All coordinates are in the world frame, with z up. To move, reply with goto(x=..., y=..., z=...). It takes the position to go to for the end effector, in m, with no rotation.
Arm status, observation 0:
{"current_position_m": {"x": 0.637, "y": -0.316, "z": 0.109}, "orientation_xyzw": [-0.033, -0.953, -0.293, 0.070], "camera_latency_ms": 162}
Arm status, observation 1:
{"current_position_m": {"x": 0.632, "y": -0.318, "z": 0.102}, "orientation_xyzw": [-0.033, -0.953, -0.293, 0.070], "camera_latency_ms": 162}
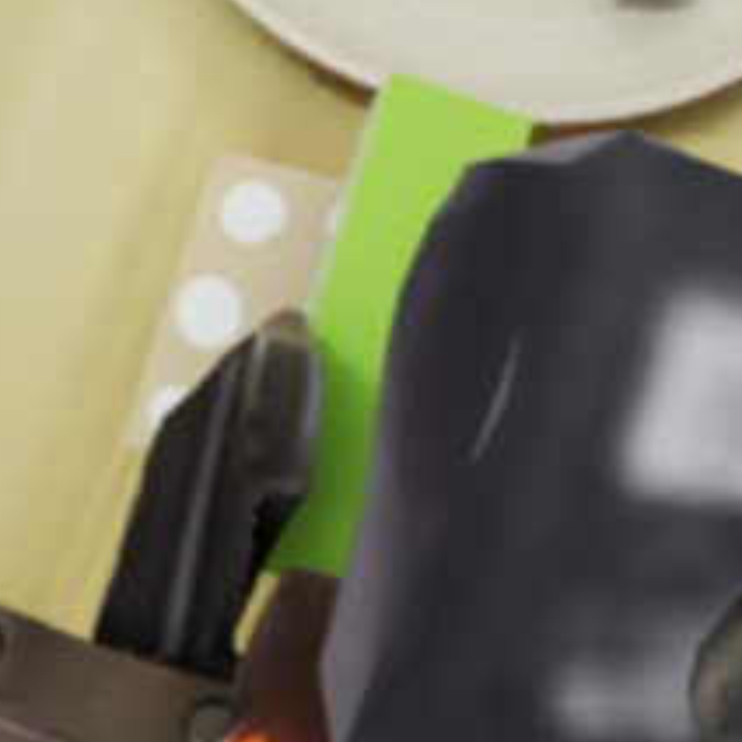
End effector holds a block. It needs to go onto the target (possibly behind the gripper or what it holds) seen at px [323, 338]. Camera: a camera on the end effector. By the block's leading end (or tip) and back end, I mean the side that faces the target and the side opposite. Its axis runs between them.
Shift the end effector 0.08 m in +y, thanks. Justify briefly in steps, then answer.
Now at {"x": 0.632, "y": -0.318, "z": 0.102}
Move by {"x": 0.000, "y": 0.080, "z": 0.000}
x: 0.632 + 0.000 = 0.632
y: -0.318 + 0.080 = -0.238
z: 0.102 + 0.000 = 0.102
=> goto(x=0.632, y=-0.238, z=0.102)

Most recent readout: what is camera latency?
162 ms
